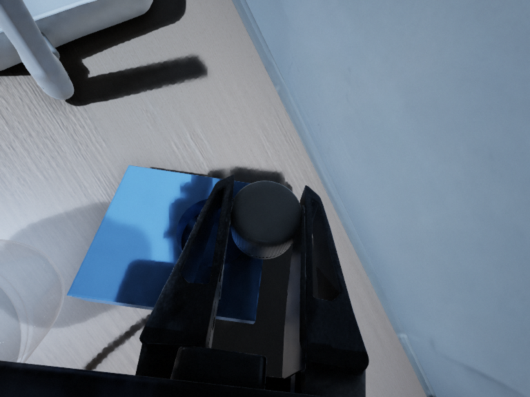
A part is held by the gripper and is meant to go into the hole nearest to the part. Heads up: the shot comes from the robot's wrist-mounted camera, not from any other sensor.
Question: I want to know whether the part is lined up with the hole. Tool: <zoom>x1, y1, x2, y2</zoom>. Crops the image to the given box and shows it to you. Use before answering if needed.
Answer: <zoom>200, 110, 460, 370</zoom>
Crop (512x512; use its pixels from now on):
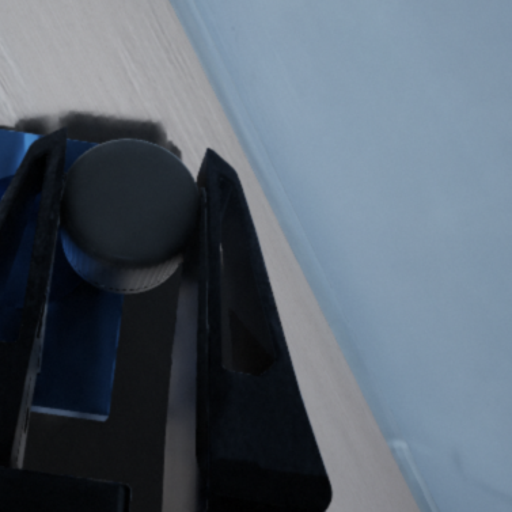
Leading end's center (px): [124, 231]
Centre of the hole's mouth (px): [27, 235]
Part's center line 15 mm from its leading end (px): [129, 205]
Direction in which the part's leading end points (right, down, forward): [-0.08, 0.48, 0.88]
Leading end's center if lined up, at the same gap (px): [26, 232]
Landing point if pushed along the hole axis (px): [123, 235]
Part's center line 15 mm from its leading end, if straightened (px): [130, 204]
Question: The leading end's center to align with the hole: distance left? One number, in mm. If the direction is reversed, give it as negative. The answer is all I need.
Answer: 22.8
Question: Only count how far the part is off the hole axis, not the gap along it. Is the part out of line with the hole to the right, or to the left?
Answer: right
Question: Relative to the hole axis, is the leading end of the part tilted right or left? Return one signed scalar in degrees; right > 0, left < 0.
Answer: 1
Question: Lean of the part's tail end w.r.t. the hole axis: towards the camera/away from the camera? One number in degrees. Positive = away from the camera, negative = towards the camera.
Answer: -1
